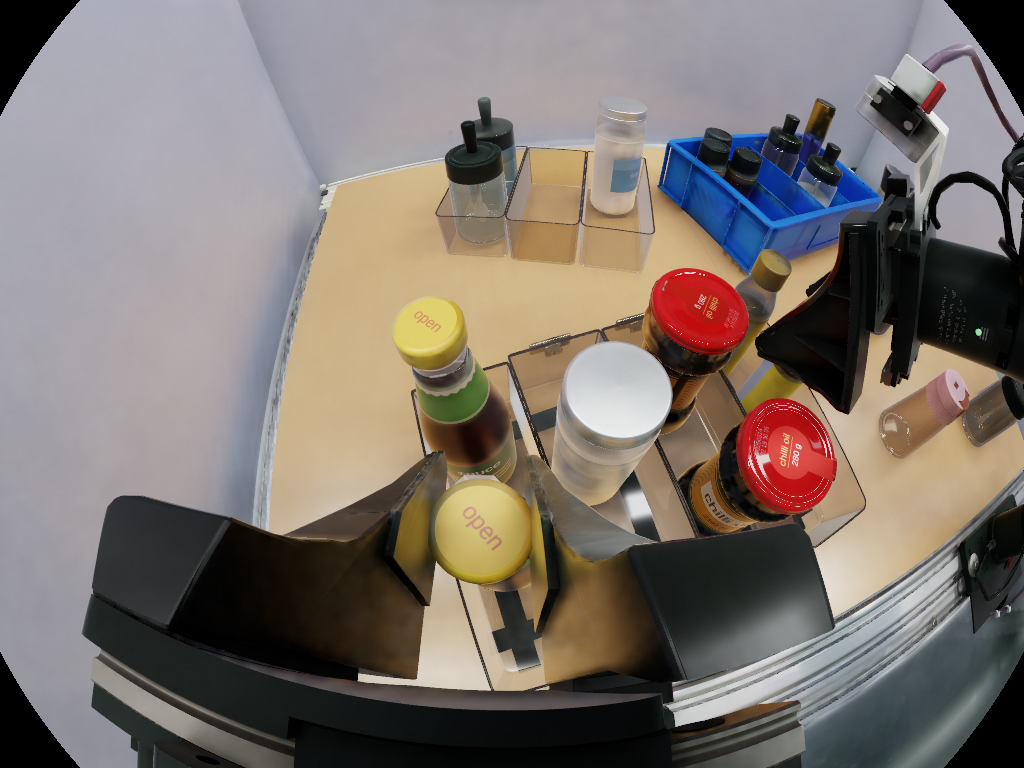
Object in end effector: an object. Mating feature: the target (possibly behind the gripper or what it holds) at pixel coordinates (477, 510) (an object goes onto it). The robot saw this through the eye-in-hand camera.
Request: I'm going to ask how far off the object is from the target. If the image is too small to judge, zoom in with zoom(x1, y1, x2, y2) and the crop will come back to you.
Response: zoom(370, 400, 620, 650)
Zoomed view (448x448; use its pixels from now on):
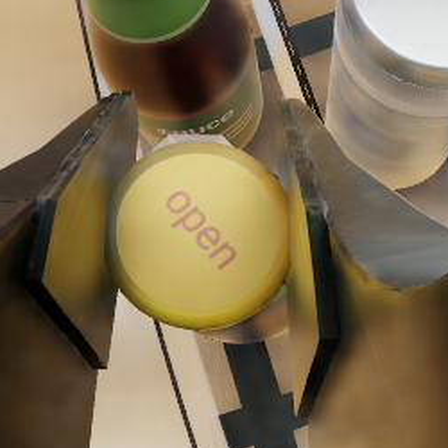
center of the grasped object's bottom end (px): (200, 242)
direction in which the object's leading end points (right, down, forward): [-0.03, 0.49, 0.87]
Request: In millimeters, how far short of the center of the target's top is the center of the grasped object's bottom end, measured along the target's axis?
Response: Can't tell exactly when looking along the axis: roughly 0 to 10 mm. A look from the side would help.
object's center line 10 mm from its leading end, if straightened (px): (192, 234)
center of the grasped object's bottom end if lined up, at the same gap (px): (191, 195)
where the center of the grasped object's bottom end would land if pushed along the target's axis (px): (202, 243)
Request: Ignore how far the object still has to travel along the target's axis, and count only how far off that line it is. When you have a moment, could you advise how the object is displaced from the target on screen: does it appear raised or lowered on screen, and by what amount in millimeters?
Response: Lowered, 8.7 mm
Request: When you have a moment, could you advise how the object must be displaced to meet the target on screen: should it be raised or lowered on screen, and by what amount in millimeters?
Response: Raised, 8.7 mm
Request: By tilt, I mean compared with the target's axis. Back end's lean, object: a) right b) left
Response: a
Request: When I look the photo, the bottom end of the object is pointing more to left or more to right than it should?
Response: left
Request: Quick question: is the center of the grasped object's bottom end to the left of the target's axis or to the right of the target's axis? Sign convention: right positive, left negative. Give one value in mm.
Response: +1.9
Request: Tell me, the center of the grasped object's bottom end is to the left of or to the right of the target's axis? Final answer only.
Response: right
